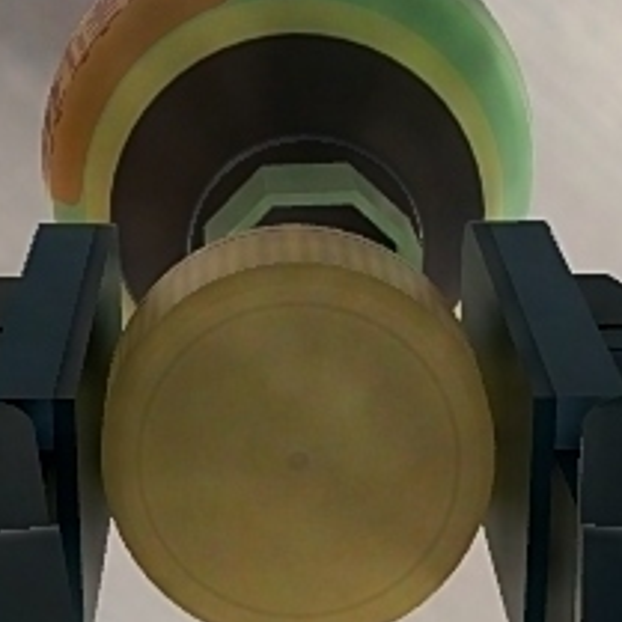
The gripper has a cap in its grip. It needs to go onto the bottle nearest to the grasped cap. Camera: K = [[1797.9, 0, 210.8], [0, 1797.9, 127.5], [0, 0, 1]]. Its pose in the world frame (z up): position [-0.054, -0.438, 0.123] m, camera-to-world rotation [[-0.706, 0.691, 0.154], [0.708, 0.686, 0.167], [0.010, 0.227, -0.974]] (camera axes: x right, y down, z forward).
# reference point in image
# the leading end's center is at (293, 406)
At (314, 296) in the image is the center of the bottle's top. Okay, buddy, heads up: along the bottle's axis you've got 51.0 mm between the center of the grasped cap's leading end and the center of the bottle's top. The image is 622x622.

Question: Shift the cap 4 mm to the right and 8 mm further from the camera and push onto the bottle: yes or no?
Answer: No. Swing the cap's tail end 8° further from the camera, pivoting on its leading end. Then make that move, and guide it straight on.

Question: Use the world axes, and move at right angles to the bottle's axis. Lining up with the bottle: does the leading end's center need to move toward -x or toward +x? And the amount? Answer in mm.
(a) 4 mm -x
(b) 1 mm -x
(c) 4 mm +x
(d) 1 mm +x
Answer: d

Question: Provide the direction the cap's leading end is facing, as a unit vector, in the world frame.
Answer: [0.07, 0.11, -0.99]

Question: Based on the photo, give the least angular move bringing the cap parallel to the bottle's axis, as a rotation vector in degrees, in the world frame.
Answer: [-6, 4, 0]

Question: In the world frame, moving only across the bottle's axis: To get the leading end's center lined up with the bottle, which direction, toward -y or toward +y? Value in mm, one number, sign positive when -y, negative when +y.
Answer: -9

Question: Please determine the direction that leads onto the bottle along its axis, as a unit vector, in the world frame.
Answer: [0.00, 0.00, -1.00]

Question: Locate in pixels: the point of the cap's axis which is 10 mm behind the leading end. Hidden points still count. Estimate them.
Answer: (296, 438)

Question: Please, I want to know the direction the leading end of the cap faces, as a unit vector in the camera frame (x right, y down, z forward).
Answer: [0.02, -0.10, 0.99]

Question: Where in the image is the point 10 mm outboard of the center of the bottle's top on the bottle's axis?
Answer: (320, 325)

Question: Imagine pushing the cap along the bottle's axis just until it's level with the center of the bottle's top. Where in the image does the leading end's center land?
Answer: (268, 235)

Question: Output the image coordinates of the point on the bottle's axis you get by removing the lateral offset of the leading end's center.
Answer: (353, 484)
